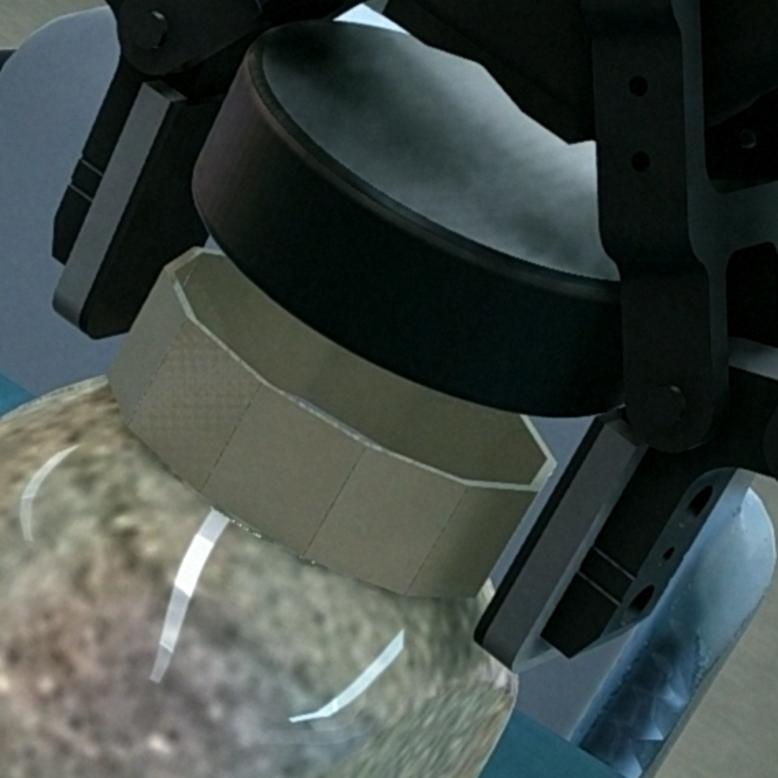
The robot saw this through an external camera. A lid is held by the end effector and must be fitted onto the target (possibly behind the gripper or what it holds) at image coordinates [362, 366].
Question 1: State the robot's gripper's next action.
Tilt the lid's top 3 degrees to the right and 8 degrees away from the viewer, pivoting on its bottom. Then push it straight on.
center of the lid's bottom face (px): (417, 277)
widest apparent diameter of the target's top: 438 px
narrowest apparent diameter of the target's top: 126 px
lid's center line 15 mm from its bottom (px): (465, 181)
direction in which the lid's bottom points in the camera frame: [-0.39, 0.82, 0.41]
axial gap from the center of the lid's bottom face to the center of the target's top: 14 mm
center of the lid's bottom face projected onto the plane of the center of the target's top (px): (366, 367)
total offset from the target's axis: 1 mm
